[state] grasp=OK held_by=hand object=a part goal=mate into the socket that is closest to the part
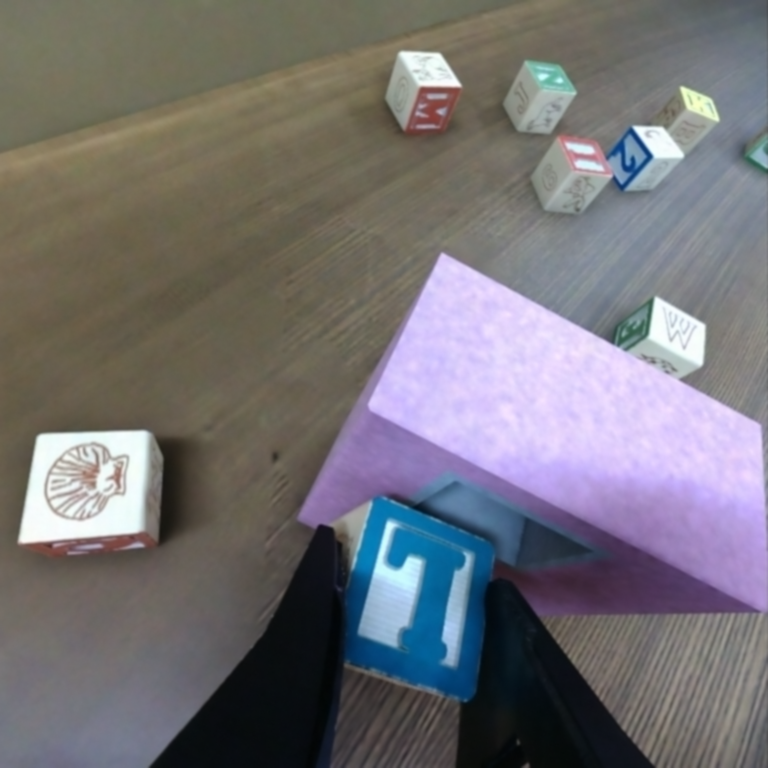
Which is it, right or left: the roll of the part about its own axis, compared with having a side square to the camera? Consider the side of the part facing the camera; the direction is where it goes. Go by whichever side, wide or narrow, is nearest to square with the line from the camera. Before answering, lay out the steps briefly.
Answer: Across its leading end, its midline runs from (350, 506) to (460, 551)
Square to the camera, that would run from (347, 512) to (468, 546)
So it's rolled about 22° right
So: right
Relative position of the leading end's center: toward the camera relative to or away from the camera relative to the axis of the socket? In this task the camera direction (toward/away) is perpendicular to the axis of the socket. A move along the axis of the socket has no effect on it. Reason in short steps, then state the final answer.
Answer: Leading end at (406, 529), socket at (488, 529)
Gap along the axis ≈ 4.6 mm
Pushed straight in, it lands at (413, 511)
Its miss has a component of 10.1 px away from the camera
Scale that way ≈ 1.41 px/mm
Offset = 10.1 / 1.41 = 7.2 mm
So: away
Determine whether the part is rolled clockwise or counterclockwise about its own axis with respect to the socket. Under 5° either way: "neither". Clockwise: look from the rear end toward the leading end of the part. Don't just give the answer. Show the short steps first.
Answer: Across its leading end, its midline runs from (350, 506) to (460, 551)
Matched to the socket, that would run from (348, 508) to (463, 550)
So it's rolled about 7° clockwise
So: clockwise
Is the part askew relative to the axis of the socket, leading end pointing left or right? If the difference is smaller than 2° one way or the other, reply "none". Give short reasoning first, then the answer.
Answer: Leading end at (406, 529)
30 mm back along its center line: (372, 672)
If it were straight, that would be at (356, 666)
The difference has a component of 17.1 px right
At about 4.97 px/mm, that's 17.1 / 4.97 = 3.4 mm
Its rear end leans asin(3.4 / 30) = 7° that way, so its leading end points left
So: left
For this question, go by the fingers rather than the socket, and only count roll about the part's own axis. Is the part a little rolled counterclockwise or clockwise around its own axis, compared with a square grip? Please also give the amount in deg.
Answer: 8° clockwise
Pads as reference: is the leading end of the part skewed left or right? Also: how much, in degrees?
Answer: 3° right
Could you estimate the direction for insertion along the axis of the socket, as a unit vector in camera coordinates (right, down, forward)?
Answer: [0.37, -0.78, 0.51]
